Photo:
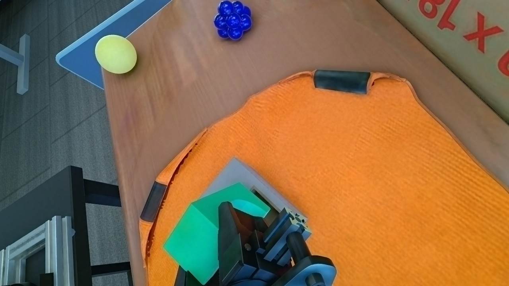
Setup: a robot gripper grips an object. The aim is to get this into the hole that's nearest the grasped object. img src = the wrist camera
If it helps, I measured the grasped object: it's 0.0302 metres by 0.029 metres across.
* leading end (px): x=243, y=210
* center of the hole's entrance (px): x=253, y=217
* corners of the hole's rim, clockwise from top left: x=253, y=188, x=282, y=215, x=254, y=249, x=227, y=219
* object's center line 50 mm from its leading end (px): x=206, y=237
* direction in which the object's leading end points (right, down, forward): [0.34, -0.03, 0.94]
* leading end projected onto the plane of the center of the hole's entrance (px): x=248, y=212
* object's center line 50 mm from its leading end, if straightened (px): x=204, y=203
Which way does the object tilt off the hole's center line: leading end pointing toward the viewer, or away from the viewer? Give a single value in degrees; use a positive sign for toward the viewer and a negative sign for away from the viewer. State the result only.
-4
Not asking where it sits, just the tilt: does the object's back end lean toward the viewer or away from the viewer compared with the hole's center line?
toward
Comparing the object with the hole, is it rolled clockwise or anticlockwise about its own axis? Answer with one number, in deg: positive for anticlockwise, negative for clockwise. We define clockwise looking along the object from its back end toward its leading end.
0
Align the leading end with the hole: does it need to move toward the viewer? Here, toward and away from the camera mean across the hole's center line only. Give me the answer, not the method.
yes
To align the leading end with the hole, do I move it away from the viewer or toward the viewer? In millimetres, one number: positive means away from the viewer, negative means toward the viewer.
-4.8
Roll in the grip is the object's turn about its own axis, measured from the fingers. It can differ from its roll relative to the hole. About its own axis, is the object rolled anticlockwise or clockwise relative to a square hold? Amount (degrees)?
anticlockwise, 1°
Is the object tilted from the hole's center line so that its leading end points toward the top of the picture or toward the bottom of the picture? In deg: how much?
up, 20°
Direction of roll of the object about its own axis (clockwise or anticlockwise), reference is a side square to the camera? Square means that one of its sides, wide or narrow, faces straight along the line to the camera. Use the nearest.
anticlockwise
